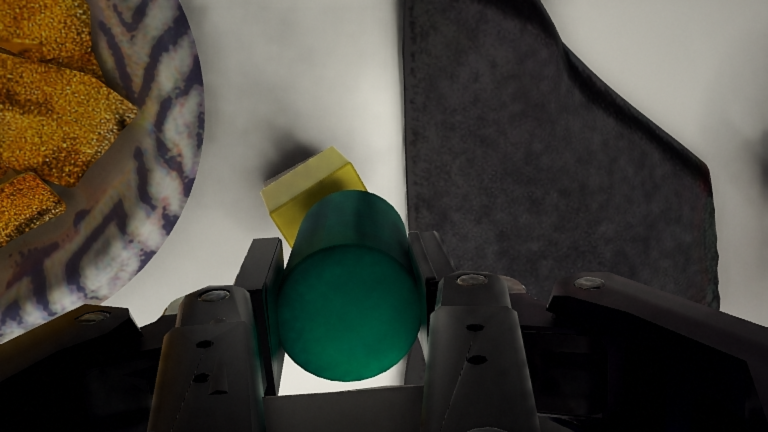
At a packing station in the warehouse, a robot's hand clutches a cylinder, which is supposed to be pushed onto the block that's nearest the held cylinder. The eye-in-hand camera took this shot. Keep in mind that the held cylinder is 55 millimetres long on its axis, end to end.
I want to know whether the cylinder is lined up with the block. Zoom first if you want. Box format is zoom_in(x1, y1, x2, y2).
zoom_in(120, 30, 500, 410)
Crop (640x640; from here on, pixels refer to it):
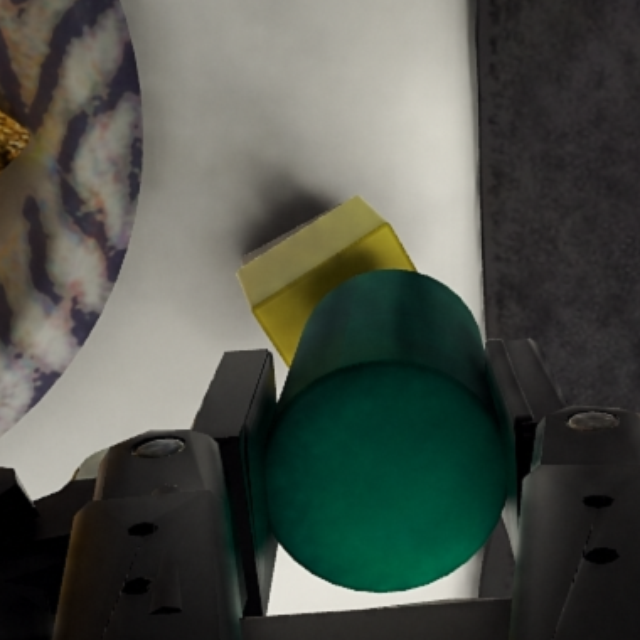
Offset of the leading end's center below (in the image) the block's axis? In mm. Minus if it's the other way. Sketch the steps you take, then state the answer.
Leading end at (390, 357), block at (359, 329)
Gap along the axis ≈ 22.9 mm
Pushed straight on, it lands at (359, 321)
Its miss has a component of 8.6 px up in the image
Scale that way ≈ 5.23 px/mm
Offset = 8.6 / 5.23 = 1.6 mm
=> -1.6
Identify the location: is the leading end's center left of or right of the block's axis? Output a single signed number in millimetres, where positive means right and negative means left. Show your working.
Leading end at (390, 357), block at (359, 329)
Gap along the axis ≈ 22.9 mm
Pushed straight on, it lands at (359, 321)
Its miss has a component of 0.3 px right
Scale that way ≈ 5.33 px/mm
Offset = 0.3 / 5.33 = 0.1 mm
=> 0.1
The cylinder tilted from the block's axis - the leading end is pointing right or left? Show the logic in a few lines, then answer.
Leading end at (390, 357)
50 mm back along its center line: (391, 472)
If it were straight, that would be at (489, 471)
The difference has a component of 95.0 px left
At about 7.64 px/mm, that's 95.0 / 7.64 = 12.4 mm
Its back end leans asin(12.4 / 50) = 14° that way, so its leading end points right
=> Right
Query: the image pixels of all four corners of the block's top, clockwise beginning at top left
(249, 306), (390, 220), (463, 351), (330, 435)
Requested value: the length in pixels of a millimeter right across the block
5.3
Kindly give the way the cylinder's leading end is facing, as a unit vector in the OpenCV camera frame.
[-0.04, -0.25, 0.97]
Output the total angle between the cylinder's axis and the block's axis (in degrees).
14°
